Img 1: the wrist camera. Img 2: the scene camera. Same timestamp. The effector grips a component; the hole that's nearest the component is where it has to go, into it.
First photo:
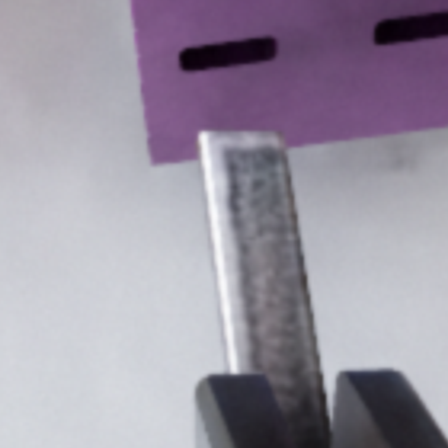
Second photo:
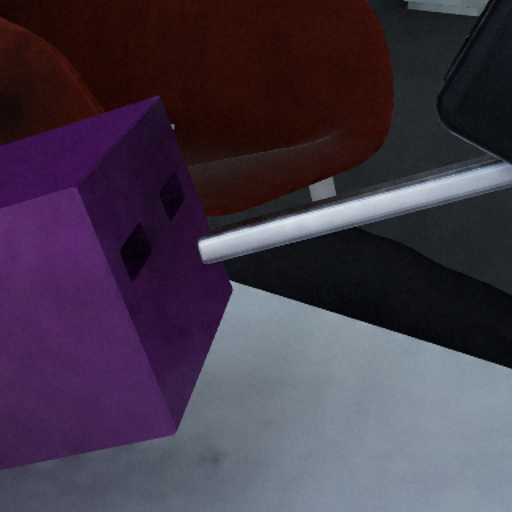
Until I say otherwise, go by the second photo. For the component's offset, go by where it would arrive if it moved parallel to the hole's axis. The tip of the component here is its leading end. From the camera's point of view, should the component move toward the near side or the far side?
Toward the near side.
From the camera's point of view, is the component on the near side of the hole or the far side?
The far side.
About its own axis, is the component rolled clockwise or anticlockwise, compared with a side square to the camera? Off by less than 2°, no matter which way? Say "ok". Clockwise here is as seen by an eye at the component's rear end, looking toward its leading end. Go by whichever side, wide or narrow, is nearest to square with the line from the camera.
Anticlockwise
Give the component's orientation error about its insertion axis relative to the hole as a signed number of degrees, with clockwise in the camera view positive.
13°
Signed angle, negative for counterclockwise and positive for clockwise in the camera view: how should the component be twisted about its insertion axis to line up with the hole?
-13°
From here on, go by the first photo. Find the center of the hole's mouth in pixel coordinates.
(228, 54)
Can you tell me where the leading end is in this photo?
(239, 135)
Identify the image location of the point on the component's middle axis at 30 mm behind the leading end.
(271, 357)
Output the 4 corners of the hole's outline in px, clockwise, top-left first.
(178, 48), (277, 35), (276, 59), (180, 73)
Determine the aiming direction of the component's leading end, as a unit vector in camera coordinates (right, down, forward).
[-0.04, -0.89, 0.45]
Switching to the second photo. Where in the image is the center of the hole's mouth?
(136, 251)
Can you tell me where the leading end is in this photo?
(207, 246)
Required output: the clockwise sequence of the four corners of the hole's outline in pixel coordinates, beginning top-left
(140, 220), (152, 251), (132, 284), (118, 251)
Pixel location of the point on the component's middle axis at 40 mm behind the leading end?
(485, 173)
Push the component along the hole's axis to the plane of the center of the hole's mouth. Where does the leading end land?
(141, 263)
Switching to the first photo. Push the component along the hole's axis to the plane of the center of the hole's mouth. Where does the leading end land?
(228, 64)
